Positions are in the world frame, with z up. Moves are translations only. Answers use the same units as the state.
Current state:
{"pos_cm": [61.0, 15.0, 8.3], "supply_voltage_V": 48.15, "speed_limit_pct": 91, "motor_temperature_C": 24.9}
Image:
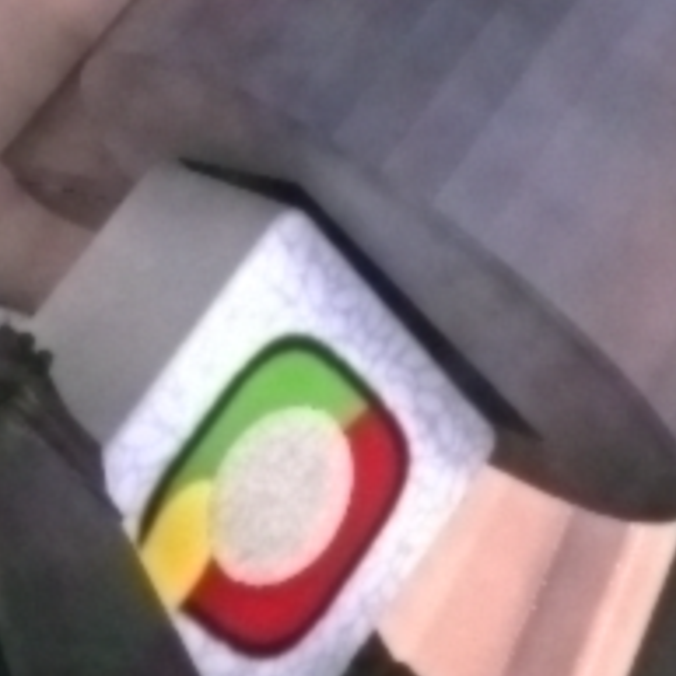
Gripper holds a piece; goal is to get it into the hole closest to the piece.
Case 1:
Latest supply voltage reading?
48.15 V

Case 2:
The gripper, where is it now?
[61.0, 15.0, 8.3]
